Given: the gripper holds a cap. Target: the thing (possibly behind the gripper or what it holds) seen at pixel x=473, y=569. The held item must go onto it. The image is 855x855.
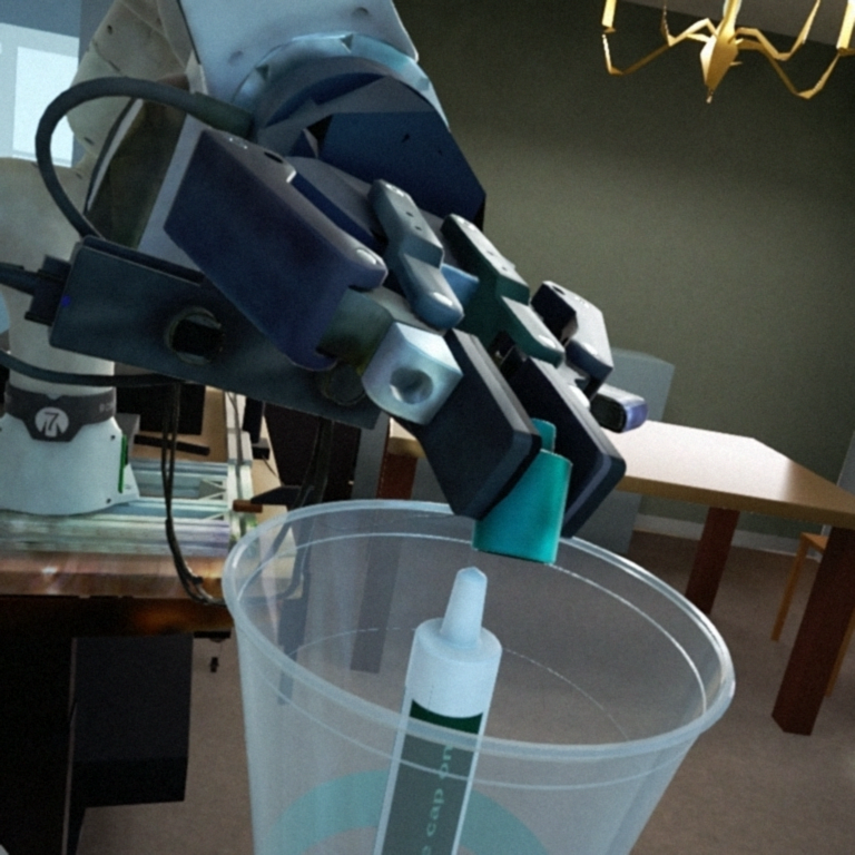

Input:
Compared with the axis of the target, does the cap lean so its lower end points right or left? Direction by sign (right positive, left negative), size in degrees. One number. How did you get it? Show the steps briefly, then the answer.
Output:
Lower end at [511, 557]
10 mm back along its center line: [519, 507]
If it were straight, that would be at [522, 509]
The difference has a component of 2.9 px left
At about 5.13 px/mm, that's 2.9 / 5.13 = 0.6 mm
Its upper end leans asin(0.6 / 10) = 3° that way, so its lower end points right
Answer: 3
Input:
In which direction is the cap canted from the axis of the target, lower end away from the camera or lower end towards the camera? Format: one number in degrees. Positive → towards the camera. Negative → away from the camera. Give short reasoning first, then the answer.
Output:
If it were straight, the cap would be seen about 69° from end-on
It's seen about 92° from end-on
Its upper end leans 92 - 69 = 23° away from the camera, so its lower end points towards the camera
Answer: 23
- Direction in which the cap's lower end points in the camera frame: [-0.17, 0.97, -0.18]
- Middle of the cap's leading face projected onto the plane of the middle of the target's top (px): [507, 577]
